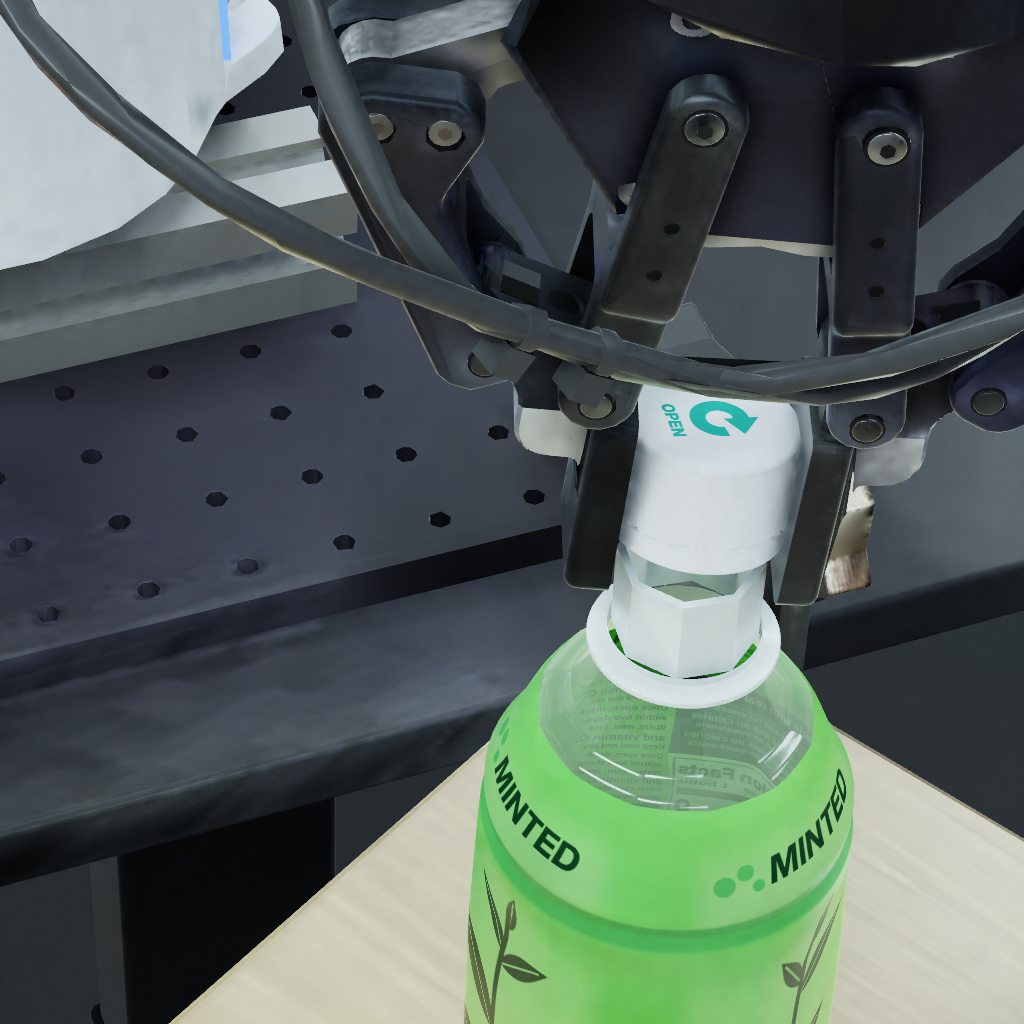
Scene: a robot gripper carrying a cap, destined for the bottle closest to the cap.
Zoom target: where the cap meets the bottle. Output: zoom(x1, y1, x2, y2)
zoom(610, 350, 930, 670)
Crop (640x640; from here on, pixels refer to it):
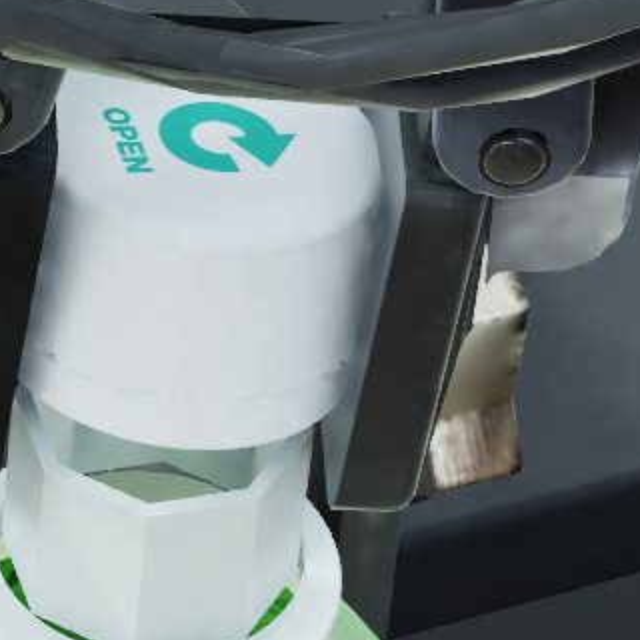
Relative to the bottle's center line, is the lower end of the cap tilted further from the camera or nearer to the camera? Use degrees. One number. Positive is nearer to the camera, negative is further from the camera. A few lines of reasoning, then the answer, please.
Lower end at (170, 343)
20 mm back along its center line: (204, 141)
If it were straight, that would be at (188, 161)
The difference has a component of 23.7 px further from the camera
At about 8.48 px/mm, that's 23.7 / 8.48 = 2.8 mm
Its upper end leans asin(2.8 / 20) = 8° that way, so its lower end points nearer to the camera
=> 8
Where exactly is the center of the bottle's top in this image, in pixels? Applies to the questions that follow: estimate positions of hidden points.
(164, 410)
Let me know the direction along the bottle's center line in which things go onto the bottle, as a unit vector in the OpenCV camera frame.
[-0.03, 0.72, 0.69]
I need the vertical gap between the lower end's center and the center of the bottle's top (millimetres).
7.5 mm
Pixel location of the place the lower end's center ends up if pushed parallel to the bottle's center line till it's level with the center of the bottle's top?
(164, 408)
